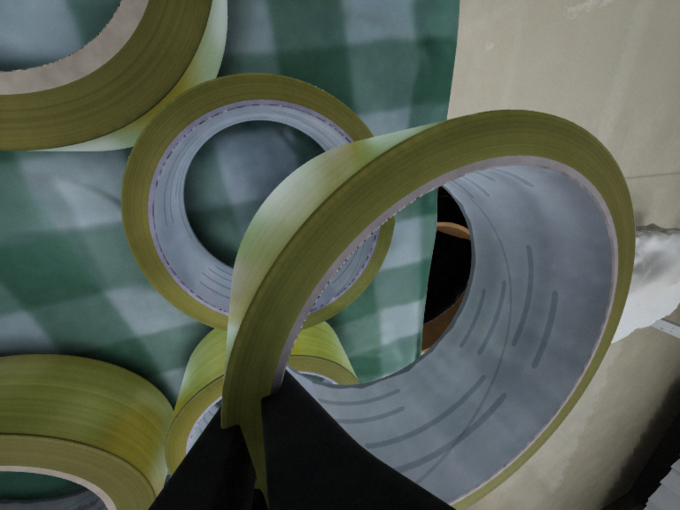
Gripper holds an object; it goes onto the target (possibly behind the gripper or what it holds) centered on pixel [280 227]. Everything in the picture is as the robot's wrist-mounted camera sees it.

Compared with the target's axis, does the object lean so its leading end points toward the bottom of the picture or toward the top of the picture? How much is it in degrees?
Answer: down, 3°
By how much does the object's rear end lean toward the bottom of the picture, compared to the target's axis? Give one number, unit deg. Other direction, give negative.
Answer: -3
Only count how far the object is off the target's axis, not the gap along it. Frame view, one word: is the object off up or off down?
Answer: down
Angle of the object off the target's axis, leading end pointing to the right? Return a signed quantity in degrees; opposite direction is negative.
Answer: -2
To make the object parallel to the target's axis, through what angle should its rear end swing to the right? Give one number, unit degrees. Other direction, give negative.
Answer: -2
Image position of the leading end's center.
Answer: (379, 288)
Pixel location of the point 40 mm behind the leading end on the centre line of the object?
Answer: (477, 372)
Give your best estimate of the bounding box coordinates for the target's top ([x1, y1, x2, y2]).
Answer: [120, 72, 396, 336]
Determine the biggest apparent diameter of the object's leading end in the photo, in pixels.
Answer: 282 px
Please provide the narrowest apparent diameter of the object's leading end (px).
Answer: 233 px
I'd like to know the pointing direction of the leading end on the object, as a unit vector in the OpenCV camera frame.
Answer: [-0.34, -0.30, 0.89]
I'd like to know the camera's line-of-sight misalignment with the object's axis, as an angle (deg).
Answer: 38°
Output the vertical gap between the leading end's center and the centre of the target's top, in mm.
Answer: 21 mm
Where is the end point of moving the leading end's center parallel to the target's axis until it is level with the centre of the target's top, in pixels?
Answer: (356, 263)
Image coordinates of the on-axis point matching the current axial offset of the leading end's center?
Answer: (288, 246)
